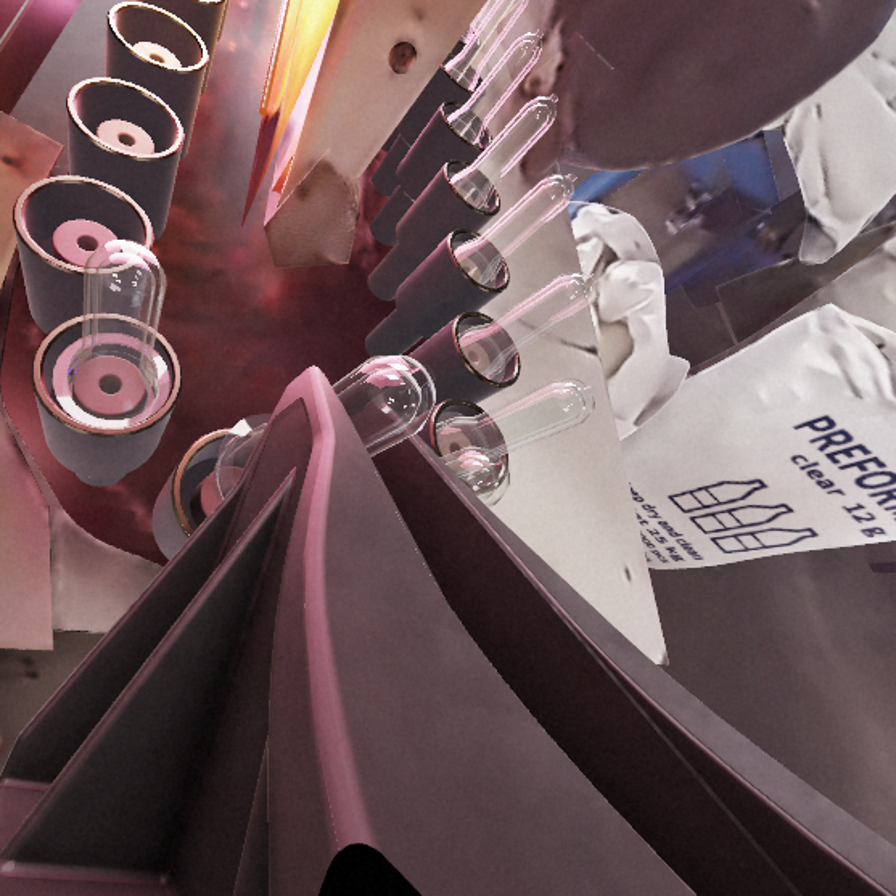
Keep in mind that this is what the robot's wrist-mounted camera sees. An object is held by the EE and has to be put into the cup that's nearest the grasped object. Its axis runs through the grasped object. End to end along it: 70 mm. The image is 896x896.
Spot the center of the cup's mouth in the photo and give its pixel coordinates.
(241, 490)
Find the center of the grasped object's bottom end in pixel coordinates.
(255, 482)
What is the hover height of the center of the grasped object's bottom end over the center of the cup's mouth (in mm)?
4.4 mm
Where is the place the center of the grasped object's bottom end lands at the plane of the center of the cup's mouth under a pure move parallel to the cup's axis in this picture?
(250, 485)
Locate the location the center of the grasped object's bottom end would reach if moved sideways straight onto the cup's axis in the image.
(245, 487)
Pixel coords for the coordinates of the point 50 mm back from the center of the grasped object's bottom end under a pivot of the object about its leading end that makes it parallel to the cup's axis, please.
(336, 419)
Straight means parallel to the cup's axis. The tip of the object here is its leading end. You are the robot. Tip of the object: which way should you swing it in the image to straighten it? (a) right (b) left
a
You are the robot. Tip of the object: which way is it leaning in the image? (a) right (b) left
b
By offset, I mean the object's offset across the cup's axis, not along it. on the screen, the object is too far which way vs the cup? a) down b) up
b
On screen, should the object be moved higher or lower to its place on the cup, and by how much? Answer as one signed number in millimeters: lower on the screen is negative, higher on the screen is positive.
-1.6 mm
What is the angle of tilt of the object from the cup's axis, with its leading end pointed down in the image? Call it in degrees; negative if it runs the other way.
+1.4
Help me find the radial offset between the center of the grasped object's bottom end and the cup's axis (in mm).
3.1 mm
